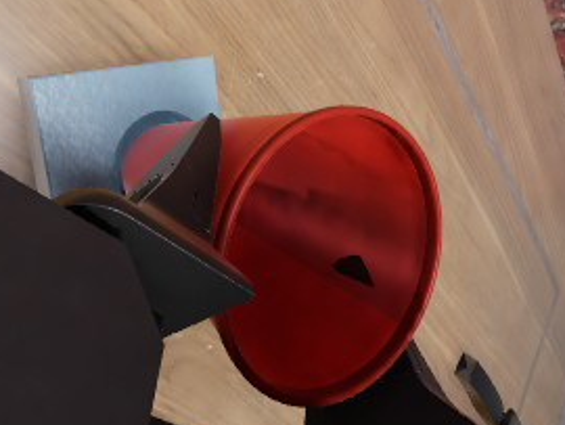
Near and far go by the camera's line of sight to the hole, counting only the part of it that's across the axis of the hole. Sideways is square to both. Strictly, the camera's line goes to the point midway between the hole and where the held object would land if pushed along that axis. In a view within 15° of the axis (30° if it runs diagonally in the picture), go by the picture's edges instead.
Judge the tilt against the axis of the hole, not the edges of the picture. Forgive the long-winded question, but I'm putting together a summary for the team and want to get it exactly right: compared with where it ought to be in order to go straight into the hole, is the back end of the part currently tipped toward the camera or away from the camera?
Toward

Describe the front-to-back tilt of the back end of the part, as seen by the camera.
Leaning toward the camera

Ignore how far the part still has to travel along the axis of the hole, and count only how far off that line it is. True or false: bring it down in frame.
False

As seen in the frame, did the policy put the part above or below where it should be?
Below
